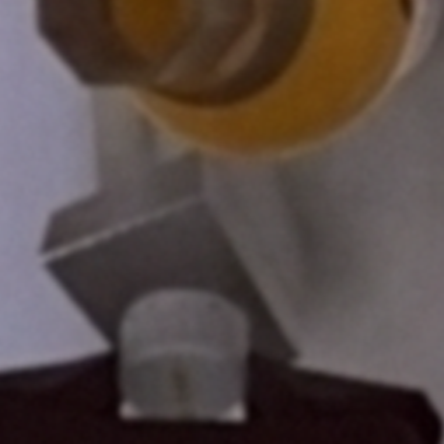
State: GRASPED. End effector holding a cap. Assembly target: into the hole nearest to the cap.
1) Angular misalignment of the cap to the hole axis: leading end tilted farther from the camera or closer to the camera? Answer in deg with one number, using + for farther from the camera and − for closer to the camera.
0
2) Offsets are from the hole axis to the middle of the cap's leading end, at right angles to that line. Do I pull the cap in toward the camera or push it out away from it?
Push it out away from the camera, 23 mm.
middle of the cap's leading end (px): (184, 331)
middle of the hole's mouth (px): (188, 329)
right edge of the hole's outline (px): (248, 328)
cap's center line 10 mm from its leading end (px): (183, 361)
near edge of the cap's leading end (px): (184, 287)
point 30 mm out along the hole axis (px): (189, 408)
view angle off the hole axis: 47°
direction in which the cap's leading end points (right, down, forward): [0.00, -0.46, 0.89]
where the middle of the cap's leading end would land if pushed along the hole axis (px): (184, 273)
